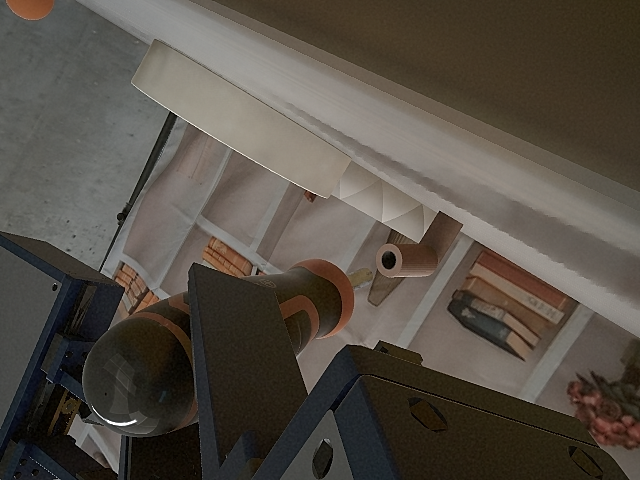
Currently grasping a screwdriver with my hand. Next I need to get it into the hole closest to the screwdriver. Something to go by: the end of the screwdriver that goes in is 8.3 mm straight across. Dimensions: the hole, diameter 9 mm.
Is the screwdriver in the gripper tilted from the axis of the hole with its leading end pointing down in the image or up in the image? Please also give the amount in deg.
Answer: 9° up

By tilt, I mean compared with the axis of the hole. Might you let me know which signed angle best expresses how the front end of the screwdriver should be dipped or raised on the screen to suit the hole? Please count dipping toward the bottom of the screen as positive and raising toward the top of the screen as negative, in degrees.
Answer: +9°

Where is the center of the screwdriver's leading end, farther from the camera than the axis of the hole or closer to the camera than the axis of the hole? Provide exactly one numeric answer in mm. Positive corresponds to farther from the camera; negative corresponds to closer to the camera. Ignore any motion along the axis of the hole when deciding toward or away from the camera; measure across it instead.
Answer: -2.3

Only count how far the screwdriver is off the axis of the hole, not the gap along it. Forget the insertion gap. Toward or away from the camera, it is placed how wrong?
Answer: Too much toward the camera

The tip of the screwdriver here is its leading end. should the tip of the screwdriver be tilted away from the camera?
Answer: no

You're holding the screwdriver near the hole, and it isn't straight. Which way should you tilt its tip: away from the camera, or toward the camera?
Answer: toward
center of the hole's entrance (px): (388, 260)
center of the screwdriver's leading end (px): (365, 276)
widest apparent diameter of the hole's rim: 18 px
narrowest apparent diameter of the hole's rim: 14 px
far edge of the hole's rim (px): (381, 260)
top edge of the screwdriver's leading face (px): (364, 267)
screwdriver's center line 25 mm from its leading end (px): (343, 285)
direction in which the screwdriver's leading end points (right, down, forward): [0.44, -0.12, 0.89]

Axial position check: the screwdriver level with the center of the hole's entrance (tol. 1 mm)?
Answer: no
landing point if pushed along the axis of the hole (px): (392, 275)
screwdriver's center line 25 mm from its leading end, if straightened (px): (329, 277)
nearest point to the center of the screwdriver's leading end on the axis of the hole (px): (361, 260)
